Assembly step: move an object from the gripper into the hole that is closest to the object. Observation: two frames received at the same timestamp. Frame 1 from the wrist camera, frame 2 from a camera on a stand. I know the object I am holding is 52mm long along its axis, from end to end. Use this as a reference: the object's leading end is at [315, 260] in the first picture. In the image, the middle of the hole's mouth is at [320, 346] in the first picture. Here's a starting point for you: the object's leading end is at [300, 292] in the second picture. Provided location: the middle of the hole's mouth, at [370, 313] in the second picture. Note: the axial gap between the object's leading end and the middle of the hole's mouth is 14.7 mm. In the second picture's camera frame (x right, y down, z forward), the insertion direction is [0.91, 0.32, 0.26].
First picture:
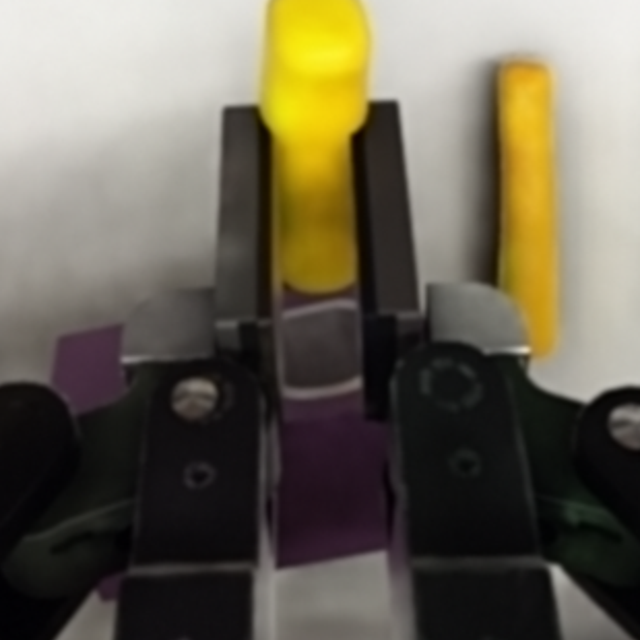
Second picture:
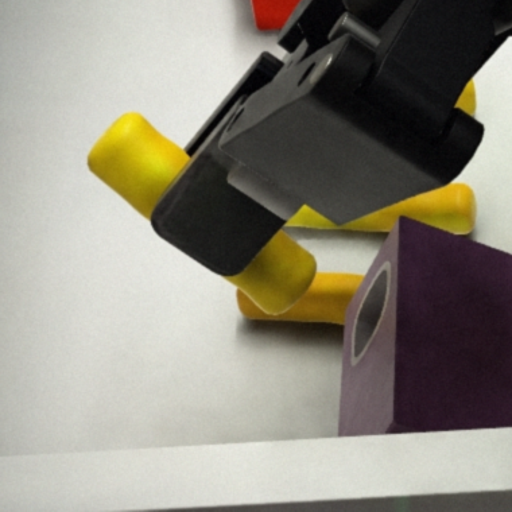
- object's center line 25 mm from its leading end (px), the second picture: [208, 218]
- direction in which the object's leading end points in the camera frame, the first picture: [0.01, 0.62, 0.79]
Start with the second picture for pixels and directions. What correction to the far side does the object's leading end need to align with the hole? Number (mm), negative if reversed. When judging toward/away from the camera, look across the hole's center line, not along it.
-3.9
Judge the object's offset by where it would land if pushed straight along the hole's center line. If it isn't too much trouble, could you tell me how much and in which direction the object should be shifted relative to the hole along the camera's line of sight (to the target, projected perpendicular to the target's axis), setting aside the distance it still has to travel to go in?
3.9 mm toward the camera
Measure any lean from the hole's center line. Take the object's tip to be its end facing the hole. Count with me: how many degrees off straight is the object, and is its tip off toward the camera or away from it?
2.6 degrees, away from the camera.
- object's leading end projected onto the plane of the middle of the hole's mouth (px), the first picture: [334, 330]
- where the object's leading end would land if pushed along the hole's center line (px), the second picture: [365, 314]
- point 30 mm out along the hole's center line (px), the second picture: [235, 267]
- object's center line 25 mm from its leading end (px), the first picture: [316, 156]
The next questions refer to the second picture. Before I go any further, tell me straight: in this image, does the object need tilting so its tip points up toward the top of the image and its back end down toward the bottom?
Yes
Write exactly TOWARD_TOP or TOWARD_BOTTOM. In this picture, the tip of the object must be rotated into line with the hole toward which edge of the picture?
TOWARD_TOP
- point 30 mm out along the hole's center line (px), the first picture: [277, 196]
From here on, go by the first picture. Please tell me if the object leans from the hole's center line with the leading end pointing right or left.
left
